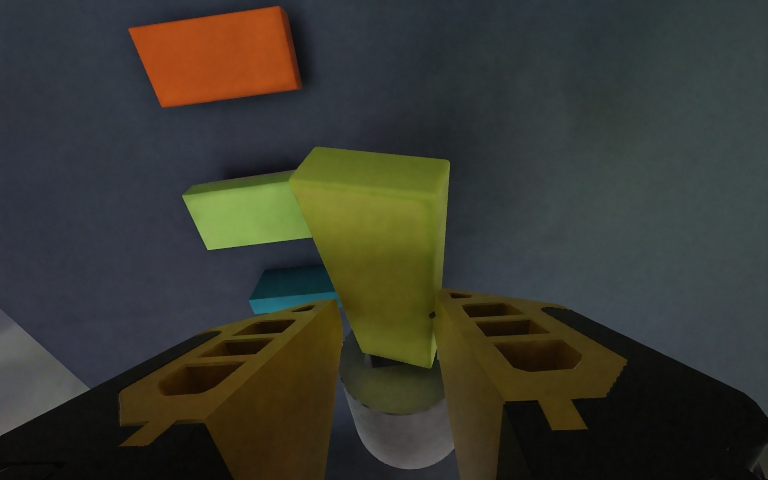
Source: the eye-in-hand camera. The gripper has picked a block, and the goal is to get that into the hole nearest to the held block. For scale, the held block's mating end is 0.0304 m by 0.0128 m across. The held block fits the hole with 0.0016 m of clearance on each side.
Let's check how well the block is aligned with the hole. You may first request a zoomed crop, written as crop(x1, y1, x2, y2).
crop(180, 0, 620, 440)
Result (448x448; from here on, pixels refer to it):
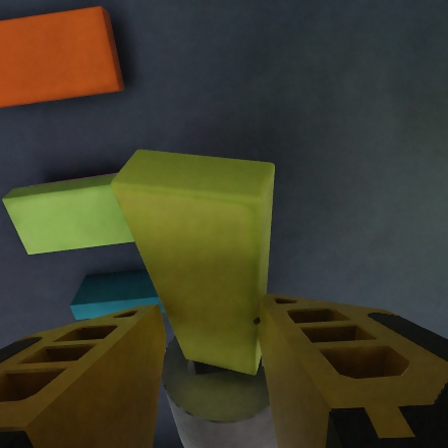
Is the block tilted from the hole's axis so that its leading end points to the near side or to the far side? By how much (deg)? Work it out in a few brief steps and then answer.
If it were straight, the block would be seen about 40° from end-on
It's seen about 21° from end-on
Its back end leans 40 - 21 = 19° to the near side, so its leading end points to the far side
So: Far side, 19°
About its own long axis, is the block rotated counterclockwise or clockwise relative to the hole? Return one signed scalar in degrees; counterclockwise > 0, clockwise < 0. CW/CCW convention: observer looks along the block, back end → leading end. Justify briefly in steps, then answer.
Across its leading end, its midline runs from (190, 344) to (259, 364)
Matched to the hole, that would run from (187, 357) to (260, 351)
So it's rolled about 20° clockwise
So: -20
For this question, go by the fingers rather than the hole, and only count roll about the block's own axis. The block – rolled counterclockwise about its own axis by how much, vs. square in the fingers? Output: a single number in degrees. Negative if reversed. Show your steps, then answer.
Across its leading end, its midline runs from (190, 344) to (259, 364)
Square in the fingers, that would run from (187, 356) to (260, 352)
So it's rolled about 19° clockwise
So: -19
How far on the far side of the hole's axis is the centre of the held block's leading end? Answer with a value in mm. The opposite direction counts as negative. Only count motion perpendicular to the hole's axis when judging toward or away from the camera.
-4.4
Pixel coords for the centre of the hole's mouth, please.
(225, 357)
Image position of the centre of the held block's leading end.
(223, 354)
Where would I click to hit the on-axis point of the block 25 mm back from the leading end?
(219, 327)
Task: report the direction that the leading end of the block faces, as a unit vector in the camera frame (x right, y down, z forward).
[0.11, 0.64, 0.76]
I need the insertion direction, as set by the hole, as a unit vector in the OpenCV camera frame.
[0.13, 0.85, 0.51]
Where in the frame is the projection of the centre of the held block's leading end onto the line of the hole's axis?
(223, 345)
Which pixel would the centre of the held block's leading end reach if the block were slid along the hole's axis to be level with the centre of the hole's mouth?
(225, 365)
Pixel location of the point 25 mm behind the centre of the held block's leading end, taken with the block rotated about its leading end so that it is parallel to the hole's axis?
(217, 309)
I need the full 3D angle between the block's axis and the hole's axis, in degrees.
19°
